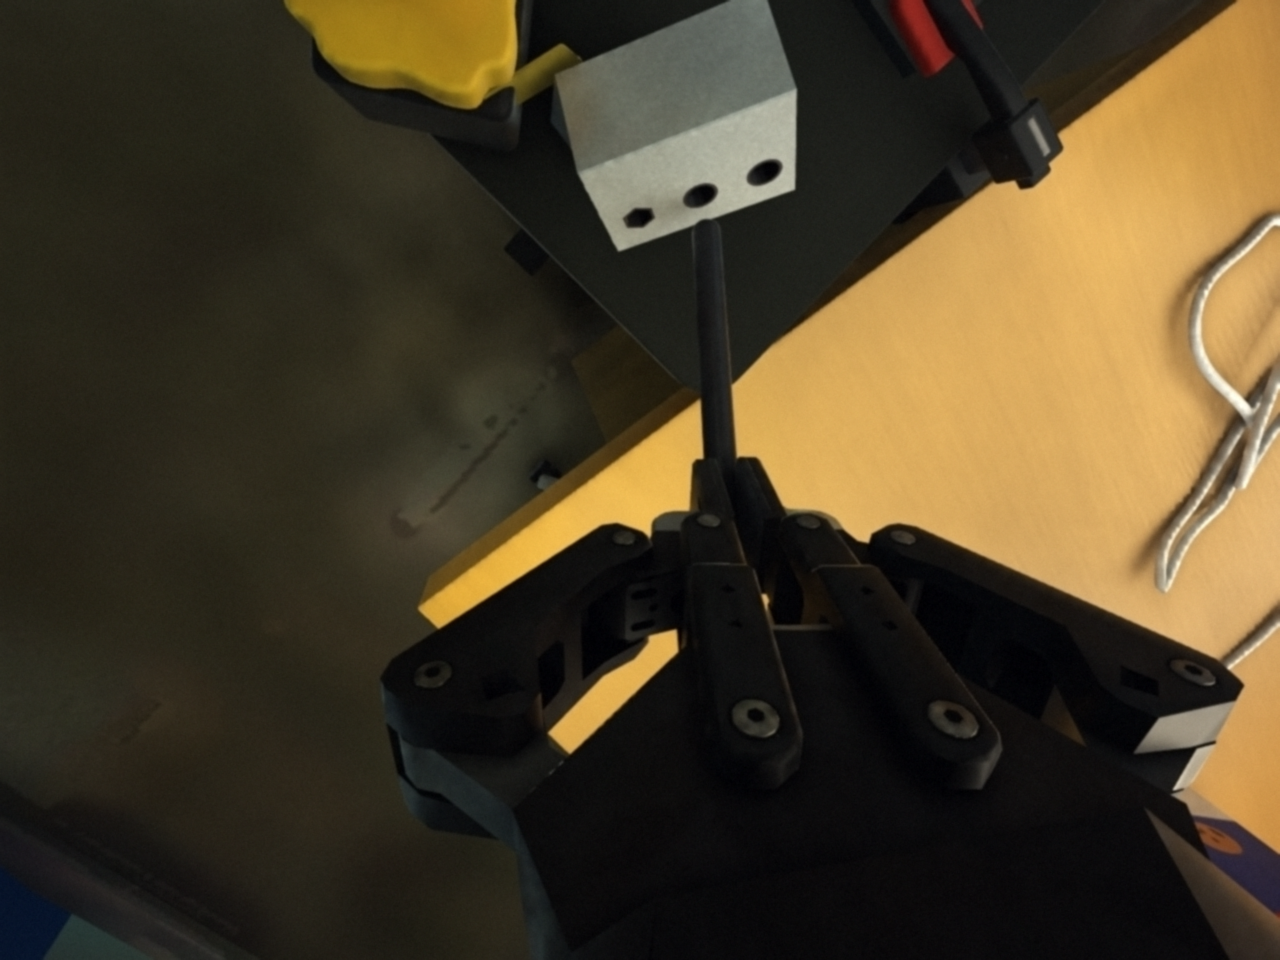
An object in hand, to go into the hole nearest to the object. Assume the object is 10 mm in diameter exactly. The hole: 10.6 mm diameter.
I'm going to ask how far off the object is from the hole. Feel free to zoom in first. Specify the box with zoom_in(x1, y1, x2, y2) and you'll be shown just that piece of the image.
zoom_in(610, 130, 780, 300)
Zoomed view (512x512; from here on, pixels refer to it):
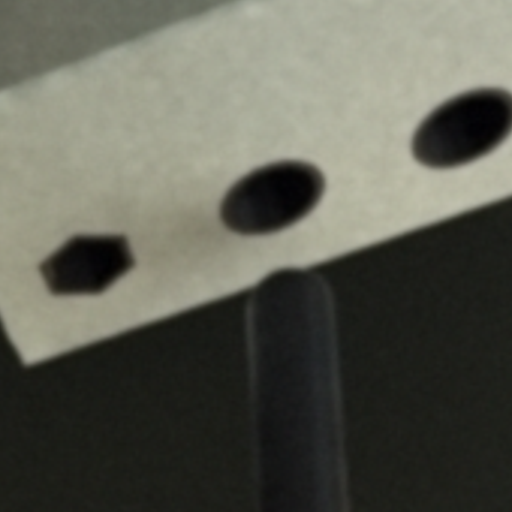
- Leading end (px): (288, 288)
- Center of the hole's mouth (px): (272, 198)
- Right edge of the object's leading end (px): (326, 279)
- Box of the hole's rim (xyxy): [228, 166, 316, 229]
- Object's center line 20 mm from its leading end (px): (296, 421)
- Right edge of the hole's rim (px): (315, 182)
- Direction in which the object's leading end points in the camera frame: [0.00, -0.92, 0.38]
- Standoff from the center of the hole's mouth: 0.011 m
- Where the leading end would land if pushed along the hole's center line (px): (267, 212)
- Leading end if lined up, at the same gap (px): (293, 275)
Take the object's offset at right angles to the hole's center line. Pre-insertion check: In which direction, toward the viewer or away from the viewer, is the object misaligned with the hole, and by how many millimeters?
Away from the viewer, 2 mm
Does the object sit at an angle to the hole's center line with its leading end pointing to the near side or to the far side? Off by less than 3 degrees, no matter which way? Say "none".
Far side
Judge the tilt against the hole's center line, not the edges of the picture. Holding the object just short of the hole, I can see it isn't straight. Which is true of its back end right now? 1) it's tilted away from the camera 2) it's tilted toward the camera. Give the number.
2
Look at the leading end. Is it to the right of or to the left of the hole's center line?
Left
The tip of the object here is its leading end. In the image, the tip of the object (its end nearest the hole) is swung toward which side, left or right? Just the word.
right
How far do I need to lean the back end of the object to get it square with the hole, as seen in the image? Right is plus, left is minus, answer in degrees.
9°
